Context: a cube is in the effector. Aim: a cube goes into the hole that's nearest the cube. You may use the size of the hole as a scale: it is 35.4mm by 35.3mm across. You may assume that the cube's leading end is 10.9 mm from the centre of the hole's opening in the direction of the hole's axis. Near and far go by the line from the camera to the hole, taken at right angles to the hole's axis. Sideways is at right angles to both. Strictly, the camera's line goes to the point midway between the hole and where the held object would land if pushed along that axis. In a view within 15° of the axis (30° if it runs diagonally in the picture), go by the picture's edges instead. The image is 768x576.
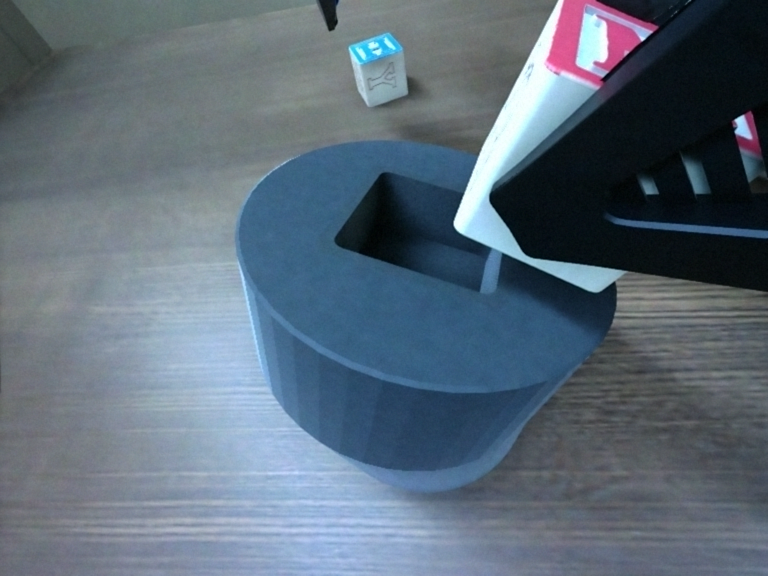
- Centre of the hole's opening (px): (429, 223)
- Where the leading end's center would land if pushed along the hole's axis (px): (515, 252)
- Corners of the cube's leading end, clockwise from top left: (483, 144), (604, 196), (600, 297), (450, 230)
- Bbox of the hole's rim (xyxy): [329, 170, 509, 297]
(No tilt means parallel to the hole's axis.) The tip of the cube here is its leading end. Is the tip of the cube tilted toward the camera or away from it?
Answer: away
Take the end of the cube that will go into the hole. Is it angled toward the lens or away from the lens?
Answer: Away from the lens
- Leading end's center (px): (535, 212)
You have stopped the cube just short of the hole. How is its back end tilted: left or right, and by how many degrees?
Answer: Right, 9°
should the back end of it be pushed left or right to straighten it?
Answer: left
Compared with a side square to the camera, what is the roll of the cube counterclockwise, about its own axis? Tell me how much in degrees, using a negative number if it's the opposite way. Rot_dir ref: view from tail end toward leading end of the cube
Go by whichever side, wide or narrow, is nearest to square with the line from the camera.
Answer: 17
